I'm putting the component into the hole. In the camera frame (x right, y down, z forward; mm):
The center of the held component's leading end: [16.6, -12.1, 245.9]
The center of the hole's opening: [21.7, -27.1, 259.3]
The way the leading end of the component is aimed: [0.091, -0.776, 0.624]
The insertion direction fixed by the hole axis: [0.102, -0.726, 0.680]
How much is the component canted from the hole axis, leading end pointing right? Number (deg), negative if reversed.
-1
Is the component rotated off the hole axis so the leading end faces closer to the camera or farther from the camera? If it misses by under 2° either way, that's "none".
closer
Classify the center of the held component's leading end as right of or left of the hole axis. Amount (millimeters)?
3 mm left
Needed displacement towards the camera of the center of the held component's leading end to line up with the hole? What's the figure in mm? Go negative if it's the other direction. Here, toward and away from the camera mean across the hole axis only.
0
